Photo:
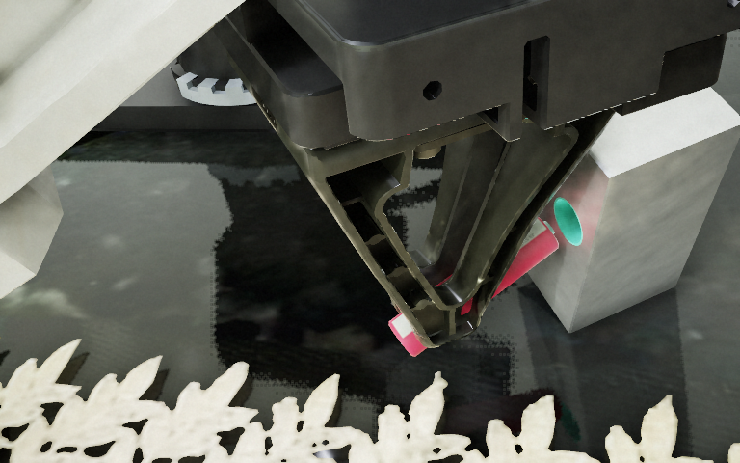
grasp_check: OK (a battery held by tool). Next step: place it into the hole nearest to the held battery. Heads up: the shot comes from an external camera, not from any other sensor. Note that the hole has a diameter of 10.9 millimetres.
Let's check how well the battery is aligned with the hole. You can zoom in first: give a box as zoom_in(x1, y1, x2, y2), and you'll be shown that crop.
zoom_in(500, 170, 600, 270)
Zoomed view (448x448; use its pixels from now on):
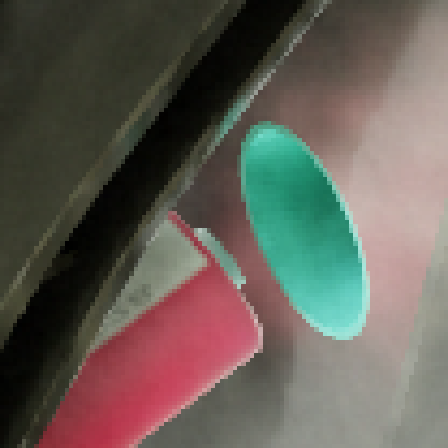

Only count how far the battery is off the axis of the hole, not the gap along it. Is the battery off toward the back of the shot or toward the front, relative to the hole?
Toward the back

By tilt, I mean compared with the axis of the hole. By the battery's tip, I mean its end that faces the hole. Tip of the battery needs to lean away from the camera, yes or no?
Yes

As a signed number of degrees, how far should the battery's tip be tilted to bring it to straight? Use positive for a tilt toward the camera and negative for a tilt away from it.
-13°
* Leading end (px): [222, 255]
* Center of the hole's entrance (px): [303, 231]
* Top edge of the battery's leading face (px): [163, 179]
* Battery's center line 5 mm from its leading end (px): [147, 312]
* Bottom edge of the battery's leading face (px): [282, 331]
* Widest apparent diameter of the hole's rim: 213 px
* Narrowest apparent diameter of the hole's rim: 89 px
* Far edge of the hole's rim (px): [263, 247]
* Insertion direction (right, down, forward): [0.91, -0.36, 0.20]
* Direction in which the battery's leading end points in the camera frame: [0.80, -0.61, -0.01]
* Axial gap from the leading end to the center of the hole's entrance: 1.8 mm
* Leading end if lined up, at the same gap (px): [272, 244]
